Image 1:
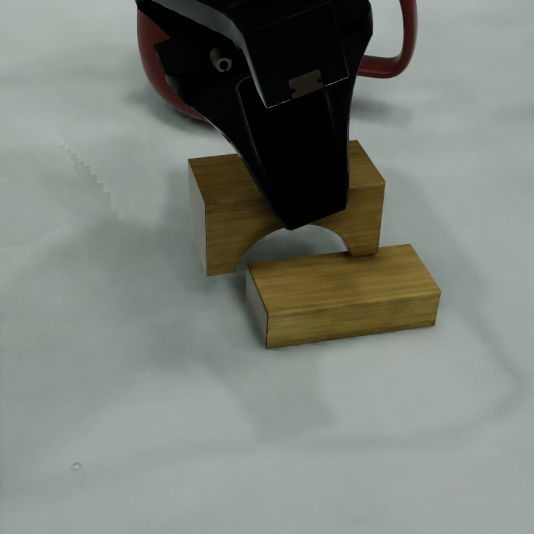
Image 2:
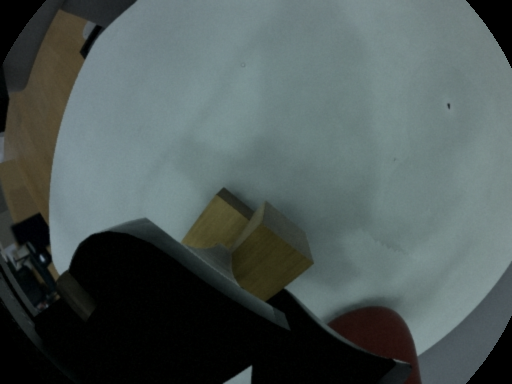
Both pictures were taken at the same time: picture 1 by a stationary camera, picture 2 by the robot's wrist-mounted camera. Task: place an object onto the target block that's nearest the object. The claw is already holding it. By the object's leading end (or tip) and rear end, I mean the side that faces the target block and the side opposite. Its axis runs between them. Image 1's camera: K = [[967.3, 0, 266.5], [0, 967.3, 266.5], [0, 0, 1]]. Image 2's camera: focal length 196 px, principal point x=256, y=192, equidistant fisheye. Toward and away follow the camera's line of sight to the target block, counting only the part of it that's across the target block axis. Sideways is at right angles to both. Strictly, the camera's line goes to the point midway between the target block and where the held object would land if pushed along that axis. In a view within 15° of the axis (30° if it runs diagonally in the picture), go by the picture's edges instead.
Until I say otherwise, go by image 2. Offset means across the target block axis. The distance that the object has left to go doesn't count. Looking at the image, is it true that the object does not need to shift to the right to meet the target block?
Yes
